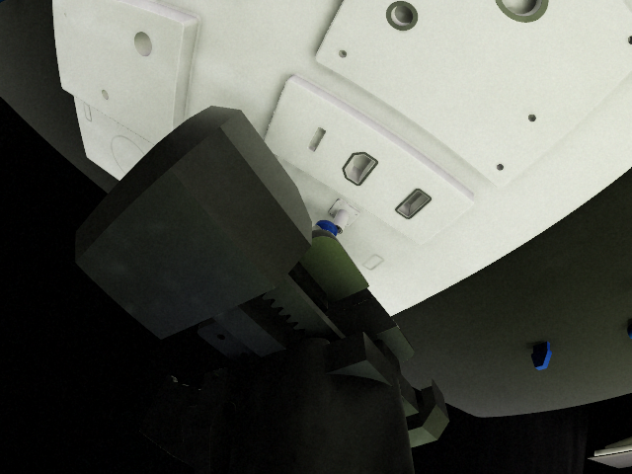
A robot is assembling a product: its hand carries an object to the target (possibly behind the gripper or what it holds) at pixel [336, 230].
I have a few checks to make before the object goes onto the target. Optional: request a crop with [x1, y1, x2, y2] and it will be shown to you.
[290, 160, 390, 260]
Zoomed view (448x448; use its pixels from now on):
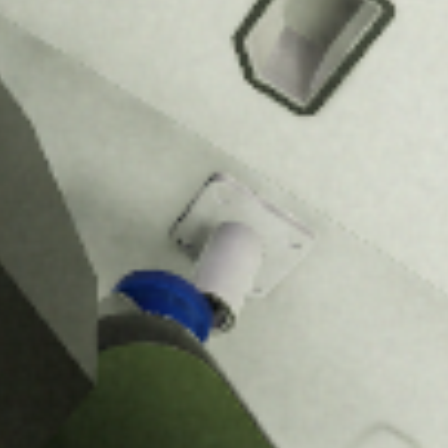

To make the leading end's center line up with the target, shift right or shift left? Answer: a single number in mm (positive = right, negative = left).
5.6

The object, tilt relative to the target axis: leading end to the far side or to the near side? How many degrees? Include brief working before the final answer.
Leading end at (163, 307)
10 mm back along its center line: (140, 358)
If it were straight, that would be at (137, 360)
The difference has a component of 3.3 px to the near side
At about 4.58 px/mm, that's 3.3 / 4.58 = 0.7 mm
Its tail end leans asin(0.7 / 10) = 4° that way, so its leading end points to the far side
Final answer: Far side, 4°

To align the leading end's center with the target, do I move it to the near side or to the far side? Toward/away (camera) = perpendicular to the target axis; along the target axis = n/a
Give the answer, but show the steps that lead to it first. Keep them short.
Leading end at (163, 307), target at (205, 314)
Gap along the axis ≈ 5.7 mm
Pushed straight on, it lands at (177, 278)
Its miss has a component of 20.8 px to the near side
Scale that way ≈ 4.62 px/mm
Offset = 20.8 / 4.62 = 4.5 mm
Final answer: Far side

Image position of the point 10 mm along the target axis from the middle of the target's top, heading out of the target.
(181, 366)

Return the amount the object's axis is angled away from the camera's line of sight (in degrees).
47°

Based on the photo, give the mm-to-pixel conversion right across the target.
7.1

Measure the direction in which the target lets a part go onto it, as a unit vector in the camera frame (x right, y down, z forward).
[0.36, -0.71, 0.60]

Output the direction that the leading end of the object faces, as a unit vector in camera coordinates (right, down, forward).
[0.32, -0.68, 0.66]

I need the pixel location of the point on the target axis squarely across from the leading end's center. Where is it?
(191, 343)
